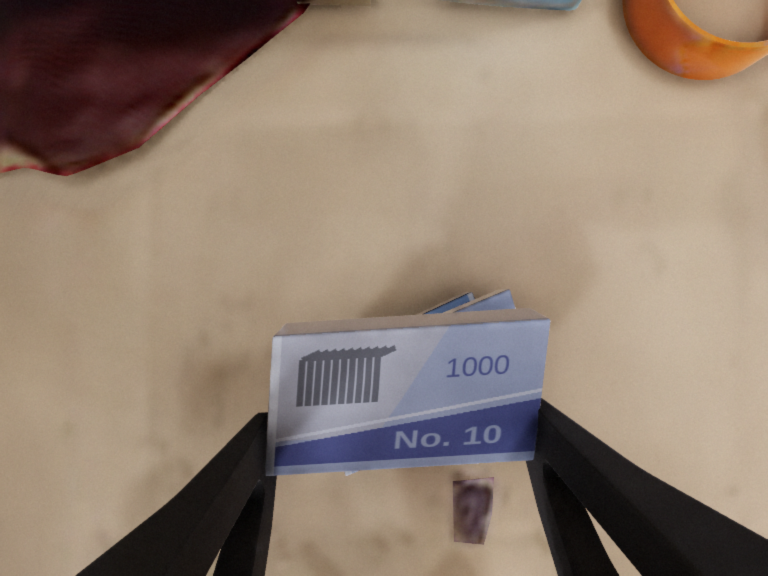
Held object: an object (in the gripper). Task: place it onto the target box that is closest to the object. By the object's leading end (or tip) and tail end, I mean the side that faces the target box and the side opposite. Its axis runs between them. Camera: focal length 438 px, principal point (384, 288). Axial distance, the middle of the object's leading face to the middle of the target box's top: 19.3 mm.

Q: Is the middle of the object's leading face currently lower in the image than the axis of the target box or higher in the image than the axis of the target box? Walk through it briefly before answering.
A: Leading end at (401, 379), target box at (427, 383)
Gap along the axis ≈ 19.3 mm
Pushed straight on, it lands at (399, 366)
Its miss has a component of 16.7 px toward the top of the picture
Scale that way ≈ 3.45 px/mm
Offset = 16.7 / 3.45 = 4.8 mm
Answer: higher

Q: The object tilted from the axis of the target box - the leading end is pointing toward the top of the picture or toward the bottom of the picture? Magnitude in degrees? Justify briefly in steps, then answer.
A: Leading end at (401, 379)
10 mm back along its center line: (403, 394)
If it were straight, that would be at (402, 387)
The difference has a component of 7.1 px toward the bottom of the picture
At about 4.48 px/mm, that's 7.1 / 4.48 = 1.6 mm
Its tail end leans asin(1.6 / 10) = 9° that way, so its leading end points toward the top of the picture
Answer: 9 deg up

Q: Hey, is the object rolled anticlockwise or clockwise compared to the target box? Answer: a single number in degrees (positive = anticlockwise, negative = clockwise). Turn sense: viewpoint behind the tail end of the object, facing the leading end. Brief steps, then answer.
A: Across its leading end, its midline runs from (273, 386) to (528, 371)
Matched to the target box, that would run from (284, 426) to (521, 330)
So it's rolled about 19° clockwise
Answer: -19

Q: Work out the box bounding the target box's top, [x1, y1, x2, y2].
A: [318, 289, 538, 473]

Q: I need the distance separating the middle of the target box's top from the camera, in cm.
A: 13.1 cm

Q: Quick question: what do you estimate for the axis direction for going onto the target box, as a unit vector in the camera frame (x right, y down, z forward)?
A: [0.02, 0.02, 1.00]
